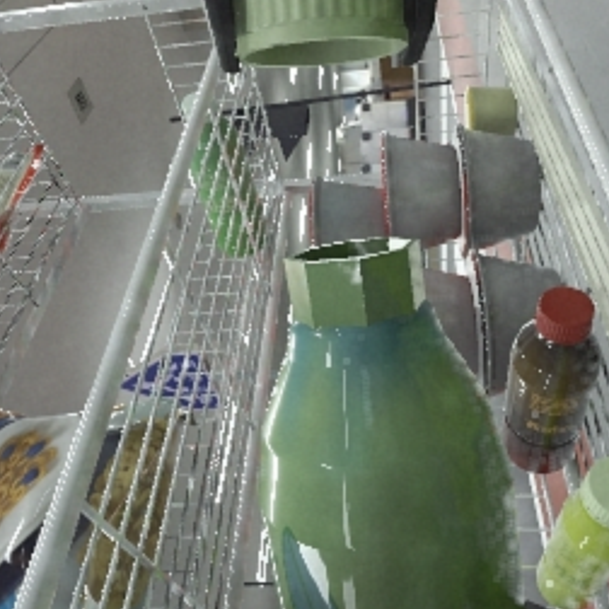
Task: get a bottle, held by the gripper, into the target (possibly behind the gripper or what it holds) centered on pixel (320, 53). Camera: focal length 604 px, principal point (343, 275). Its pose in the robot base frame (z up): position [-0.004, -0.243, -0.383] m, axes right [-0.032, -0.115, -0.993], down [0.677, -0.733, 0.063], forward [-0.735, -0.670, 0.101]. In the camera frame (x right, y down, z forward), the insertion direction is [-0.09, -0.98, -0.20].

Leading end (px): (351, 248)
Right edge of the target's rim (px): (397, 45)
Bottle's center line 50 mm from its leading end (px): (384, 479)
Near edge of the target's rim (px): (318, 38)
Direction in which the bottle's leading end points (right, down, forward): [-0.14, -0.97, -0.18]
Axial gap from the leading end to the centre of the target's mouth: 36.9 mm
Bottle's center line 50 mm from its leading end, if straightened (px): (372, 478)
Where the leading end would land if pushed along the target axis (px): (333, 52)
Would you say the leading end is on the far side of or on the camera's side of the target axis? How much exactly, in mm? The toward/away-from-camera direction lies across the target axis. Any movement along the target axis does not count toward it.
Hard to tell from this view: probably between 3.0 mm to the camera's side and 8.0 mm to the far side. I'd look again from closer, or from another side.
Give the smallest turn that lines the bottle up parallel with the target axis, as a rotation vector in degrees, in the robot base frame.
[-3, -2, -1]
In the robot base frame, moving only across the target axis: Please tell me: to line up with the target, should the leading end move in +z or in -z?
+z
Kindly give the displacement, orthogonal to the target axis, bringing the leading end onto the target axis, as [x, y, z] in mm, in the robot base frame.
[0.5, 0.2, 2.4]
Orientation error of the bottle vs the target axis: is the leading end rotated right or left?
Left
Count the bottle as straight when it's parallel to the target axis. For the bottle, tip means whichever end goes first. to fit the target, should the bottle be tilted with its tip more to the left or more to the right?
right
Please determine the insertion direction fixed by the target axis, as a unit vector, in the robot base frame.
[-0.51, 0.86, 0.01]
